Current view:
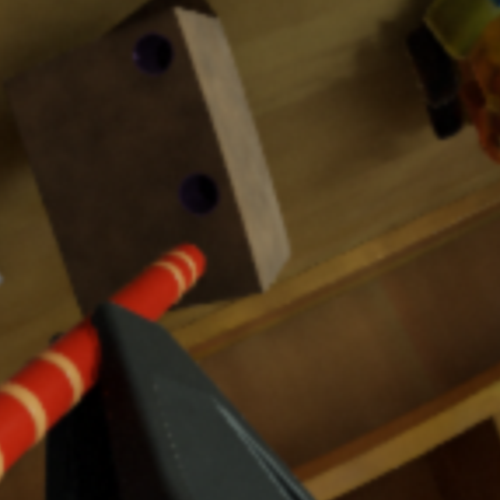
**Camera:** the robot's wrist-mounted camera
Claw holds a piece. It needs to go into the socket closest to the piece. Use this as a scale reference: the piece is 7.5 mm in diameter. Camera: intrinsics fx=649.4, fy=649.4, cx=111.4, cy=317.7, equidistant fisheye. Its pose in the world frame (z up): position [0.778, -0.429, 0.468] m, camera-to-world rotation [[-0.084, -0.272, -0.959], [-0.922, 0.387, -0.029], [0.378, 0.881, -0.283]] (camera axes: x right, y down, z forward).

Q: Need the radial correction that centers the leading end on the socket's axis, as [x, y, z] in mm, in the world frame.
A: [4.0, 0.6, -8.8]

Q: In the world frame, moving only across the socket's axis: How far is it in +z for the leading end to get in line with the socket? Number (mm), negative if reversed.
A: -8.8

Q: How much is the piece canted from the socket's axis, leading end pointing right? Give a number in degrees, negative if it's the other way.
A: -1

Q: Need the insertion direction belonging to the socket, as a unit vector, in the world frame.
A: [-0.74, -0.55, -0.38]

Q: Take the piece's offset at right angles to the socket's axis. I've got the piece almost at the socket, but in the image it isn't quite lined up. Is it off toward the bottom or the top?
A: bottom

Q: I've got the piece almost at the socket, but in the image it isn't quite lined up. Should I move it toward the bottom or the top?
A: top

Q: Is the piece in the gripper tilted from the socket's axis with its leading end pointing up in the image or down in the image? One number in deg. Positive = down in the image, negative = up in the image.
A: 0

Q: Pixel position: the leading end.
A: [188, 260]

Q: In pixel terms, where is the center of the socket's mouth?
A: [198, 194]

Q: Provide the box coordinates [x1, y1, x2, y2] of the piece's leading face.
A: [169, 241, 206, 279]

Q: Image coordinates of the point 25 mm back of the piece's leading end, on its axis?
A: [137, 306]

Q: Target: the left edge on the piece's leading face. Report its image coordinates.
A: [169, 258]

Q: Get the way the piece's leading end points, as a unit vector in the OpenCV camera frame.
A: [0.41, -0.35, 0.84]

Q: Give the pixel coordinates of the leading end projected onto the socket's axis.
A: [165, 213]

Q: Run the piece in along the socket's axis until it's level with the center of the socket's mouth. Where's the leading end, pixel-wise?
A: [218, 235]

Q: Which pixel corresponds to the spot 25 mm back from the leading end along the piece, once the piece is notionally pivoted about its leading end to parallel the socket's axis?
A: [134, 304]
